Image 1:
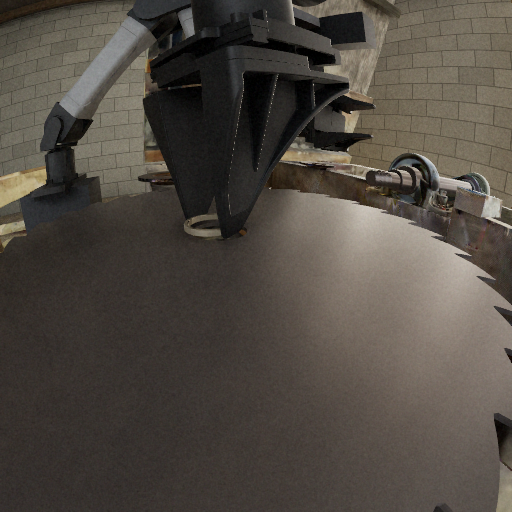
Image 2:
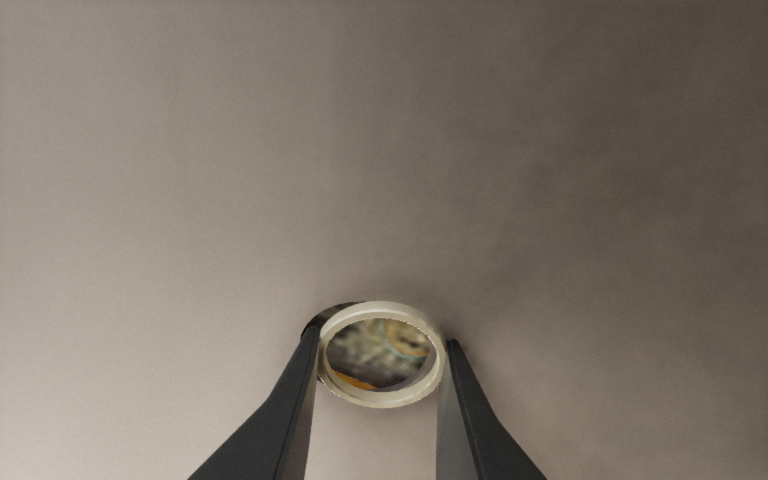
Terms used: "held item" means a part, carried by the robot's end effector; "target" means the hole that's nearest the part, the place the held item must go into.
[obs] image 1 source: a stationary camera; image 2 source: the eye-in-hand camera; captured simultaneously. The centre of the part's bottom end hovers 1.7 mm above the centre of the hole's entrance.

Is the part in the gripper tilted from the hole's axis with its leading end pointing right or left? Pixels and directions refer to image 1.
right

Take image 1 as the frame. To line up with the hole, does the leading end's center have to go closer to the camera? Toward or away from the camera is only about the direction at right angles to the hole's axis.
yes

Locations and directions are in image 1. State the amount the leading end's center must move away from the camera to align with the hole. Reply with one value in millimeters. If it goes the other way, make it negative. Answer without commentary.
-1.8
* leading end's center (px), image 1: (211, 226)
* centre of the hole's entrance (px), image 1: (219, 230)
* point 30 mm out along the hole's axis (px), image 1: (218, 175)
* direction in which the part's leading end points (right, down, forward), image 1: [-0.01, 0.90, 0.43]
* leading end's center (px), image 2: (381, 352)
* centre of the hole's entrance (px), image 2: (364, 351)
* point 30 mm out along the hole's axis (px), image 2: (355, 460)
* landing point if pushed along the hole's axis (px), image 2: (381, 346)
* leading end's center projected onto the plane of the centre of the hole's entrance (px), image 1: (212, 229)
